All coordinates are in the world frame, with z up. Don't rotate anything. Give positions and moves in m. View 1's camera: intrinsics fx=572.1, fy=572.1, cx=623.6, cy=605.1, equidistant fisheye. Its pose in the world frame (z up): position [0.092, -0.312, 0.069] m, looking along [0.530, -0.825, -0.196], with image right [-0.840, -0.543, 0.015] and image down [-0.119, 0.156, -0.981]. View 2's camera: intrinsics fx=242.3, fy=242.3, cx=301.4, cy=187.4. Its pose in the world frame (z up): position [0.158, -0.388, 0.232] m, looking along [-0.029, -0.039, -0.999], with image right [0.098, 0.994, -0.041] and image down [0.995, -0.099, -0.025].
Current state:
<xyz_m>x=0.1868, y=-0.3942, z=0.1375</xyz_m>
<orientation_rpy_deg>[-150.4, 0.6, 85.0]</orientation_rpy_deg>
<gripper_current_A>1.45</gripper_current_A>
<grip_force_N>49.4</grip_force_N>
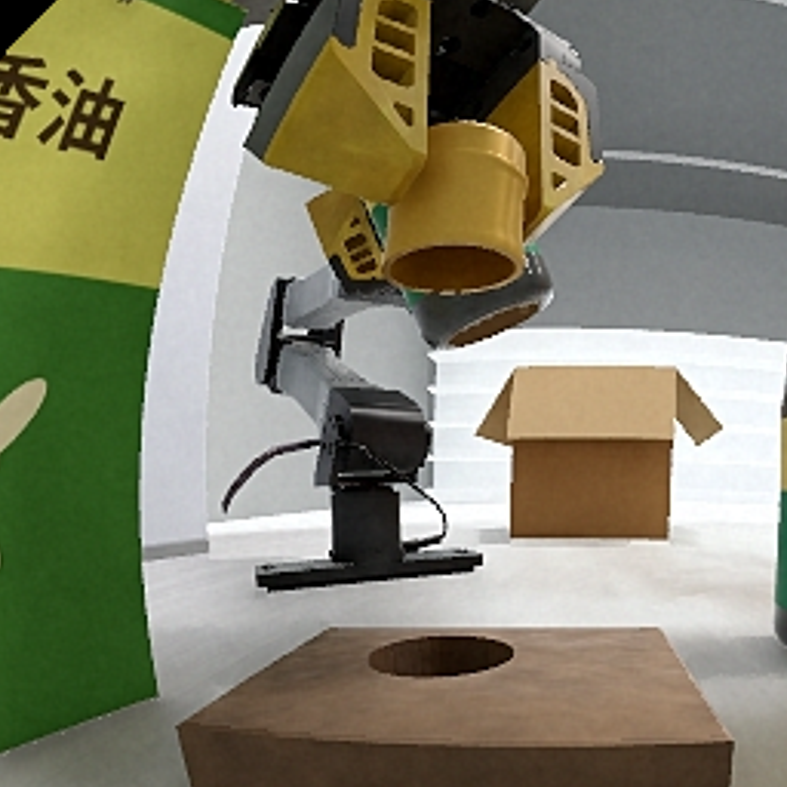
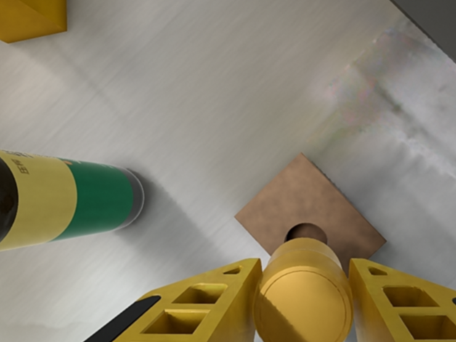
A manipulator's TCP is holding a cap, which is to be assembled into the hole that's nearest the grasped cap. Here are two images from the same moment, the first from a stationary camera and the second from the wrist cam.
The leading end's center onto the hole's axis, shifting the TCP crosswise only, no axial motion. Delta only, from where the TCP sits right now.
x=0.0060, y=-0.0018, z=0.0000

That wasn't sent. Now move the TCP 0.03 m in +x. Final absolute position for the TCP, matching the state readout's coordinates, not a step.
x=0.2168, y=-0.3942, z=0.1375

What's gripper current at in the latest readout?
1.45 A
